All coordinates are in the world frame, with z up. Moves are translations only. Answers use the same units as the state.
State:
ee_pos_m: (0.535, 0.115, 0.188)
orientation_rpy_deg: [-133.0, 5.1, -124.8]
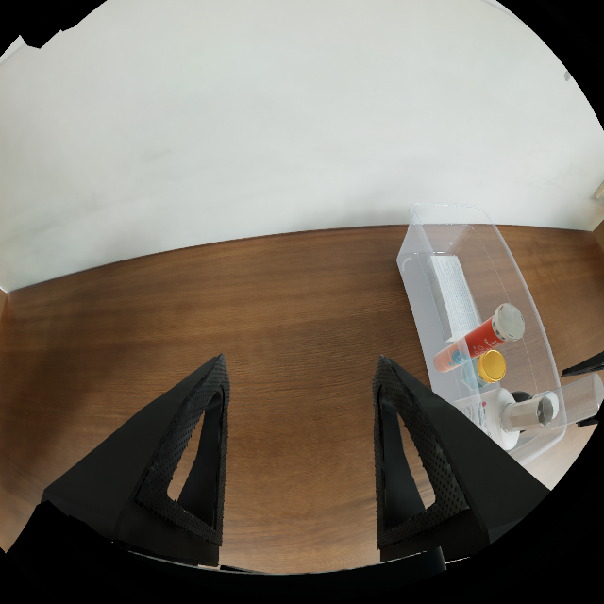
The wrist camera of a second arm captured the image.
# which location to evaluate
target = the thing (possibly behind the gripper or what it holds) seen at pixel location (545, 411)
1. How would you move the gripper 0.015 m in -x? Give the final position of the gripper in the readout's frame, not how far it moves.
(0.520, 0.115, 0.188)
